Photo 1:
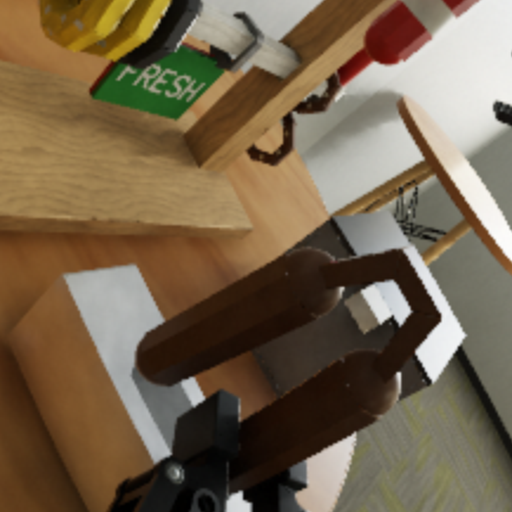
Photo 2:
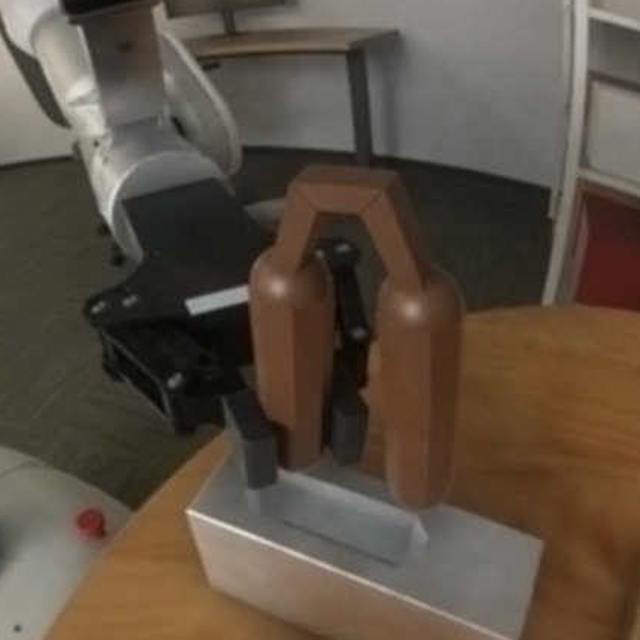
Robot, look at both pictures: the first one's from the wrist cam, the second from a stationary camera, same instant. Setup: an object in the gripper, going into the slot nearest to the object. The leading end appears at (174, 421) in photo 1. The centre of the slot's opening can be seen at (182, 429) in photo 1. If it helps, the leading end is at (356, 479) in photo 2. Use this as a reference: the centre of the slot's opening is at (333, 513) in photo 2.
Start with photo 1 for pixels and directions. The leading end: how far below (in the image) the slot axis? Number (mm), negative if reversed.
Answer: -3.1
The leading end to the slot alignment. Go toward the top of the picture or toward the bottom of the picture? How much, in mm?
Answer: Down, 3.1 mm
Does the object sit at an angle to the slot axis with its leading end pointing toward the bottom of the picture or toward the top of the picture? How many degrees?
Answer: Up, 1.1°
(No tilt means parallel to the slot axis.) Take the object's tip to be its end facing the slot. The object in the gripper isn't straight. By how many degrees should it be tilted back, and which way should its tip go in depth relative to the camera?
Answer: 1.8°, tip away from the camera
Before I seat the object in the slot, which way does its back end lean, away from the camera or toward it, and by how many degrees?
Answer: Away from the camera, by 1.8 degrees.
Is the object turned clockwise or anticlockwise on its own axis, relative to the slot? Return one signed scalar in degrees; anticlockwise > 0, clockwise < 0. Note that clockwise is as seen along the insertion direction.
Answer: 1.8
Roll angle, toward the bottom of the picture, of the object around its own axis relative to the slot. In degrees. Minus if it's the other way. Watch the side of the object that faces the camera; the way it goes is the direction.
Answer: 1.8
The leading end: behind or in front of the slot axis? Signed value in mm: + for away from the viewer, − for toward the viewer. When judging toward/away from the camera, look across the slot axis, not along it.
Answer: -7.8
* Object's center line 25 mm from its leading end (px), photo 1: (236, 389)
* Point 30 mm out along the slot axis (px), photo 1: (251, 392)
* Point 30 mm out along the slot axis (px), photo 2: (335, 434)
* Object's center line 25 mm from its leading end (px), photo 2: (357, 411)
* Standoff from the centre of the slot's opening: 6.8 mm
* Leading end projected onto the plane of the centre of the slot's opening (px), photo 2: (354, 495)
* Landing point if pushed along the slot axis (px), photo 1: (160, 429)
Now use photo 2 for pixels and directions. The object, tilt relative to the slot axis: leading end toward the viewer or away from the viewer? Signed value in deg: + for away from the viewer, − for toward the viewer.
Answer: 1.4
